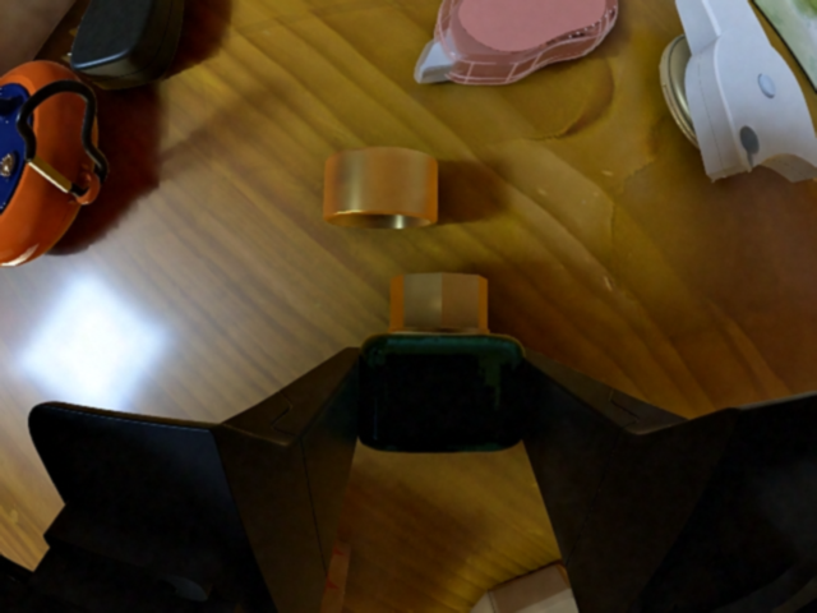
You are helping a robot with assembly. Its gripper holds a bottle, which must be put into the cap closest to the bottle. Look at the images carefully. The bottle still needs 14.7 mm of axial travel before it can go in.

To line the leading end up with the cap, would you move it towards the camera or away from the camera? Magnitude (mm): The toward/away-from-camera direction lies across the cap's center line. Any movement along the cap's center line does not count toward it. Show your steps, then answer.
Leading end at (439, 277), cap at (380, 222)
Gap along the axis ≈ 14.7 mm
Pushed straight in, it lands at (439, 222)
Its miss has a component of 0.6 px towards the camera
Scale that way ≈ 0.53 px/mm
Offset = 0.6 / 0.53 = 1.1 mm
Answer: Away, 1.1 mm

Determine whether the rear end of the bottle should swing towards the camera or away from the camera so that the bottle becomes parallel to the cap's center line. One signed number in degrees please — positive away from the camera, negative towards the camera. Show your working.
If it were straight, the bottle would be seen about 89° from end-on
It's seen about 81° from end-on
Its rear end leans 89 - 81 = 8° towards the camera, so its leading end points away from the camera
Answer: +8

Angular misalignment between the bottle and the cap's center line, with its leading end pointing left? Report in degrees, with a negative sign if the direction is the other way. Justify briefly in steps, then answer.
Leading end at (439, 277)
30 mm back along its center line: (437, 392)
If it were straight, that would be at (436, 389)
The difference has a component of 0.7 px left
At about 3.75 px/mm, that's 0.7 / 3.75 = 0.2 mm
Its rear end leans asin(0.2 / 30) = 0° that way
Answer: 0
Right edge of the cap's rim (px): (430, 222)
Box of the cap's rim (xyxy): [330, 214, 430, 228]
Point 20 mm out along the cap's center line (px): (379, 296)
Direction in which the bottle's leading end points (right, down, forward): [0.02, -1.00, 0.08]
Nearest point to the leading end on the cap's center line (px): (379, 276)
